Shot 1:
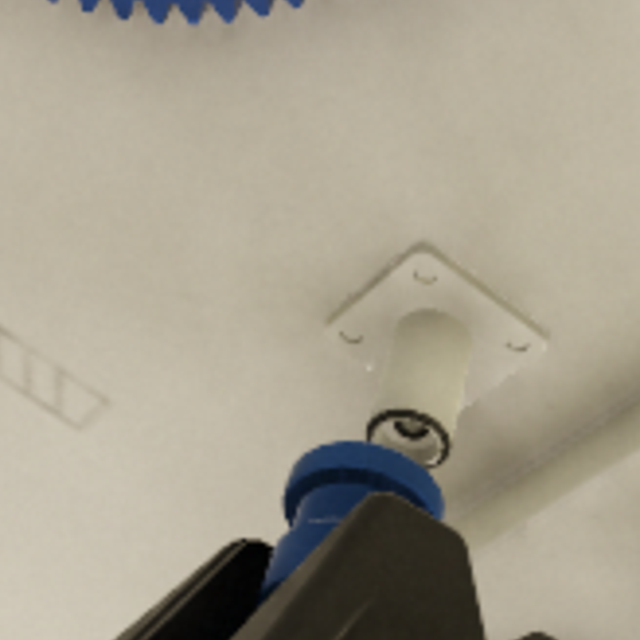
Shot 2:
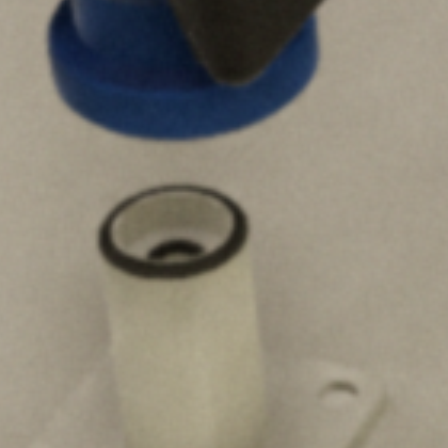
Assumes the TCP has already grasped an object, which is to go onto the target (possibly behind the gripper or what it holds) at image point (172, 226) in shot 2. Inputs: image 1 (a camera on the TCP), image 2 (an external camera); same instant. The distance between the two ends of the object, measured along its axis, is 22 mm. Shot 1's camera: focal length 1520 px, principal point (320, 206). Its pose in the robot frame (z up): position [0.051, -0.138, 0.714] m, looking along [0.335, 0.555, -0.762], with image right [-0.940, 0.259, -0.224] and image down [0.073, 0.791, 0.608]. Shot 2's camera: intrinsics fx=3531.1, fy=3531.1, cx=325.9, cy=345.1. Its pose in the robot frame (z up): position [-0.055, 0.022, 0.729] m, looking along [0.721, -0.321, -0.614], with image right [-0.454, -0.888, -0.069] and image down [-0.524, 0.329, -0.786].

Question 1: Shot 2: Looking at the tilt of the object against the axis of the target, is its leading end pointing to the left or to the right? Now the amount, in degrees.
0°
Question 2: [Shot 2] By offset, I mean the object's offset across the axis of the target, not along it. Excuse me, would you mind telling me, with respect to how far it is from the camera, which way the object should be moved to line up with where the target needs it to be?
Nearer the camera
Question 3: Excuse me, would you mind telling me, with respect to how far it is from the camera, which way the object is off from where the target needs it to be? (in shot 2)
Too far from the camera
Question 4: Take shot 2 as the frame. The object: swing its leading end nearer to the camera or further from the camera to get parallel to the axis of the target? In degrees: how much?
0°
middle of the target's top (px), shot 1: (407, 443)
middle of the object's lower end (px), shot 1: (366, 493)
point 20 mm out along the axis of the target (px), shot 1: (365, 611)
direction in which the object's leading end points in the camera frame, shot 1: [0.22, -0.61, 0.76]
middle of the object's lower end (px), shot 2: (186, 68)
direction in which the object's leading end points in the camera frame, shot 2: [0.06, 0.78, 0.62]
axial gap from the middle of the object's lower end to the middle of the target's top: 8.6 mm
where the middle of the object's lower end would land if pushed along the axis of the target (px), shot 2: (200, 196)
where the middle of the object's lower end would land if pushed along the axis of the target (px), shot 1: (384, 425)
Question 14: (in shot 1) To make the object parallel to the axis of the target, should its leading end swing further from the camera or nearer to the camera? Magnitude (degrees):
0°
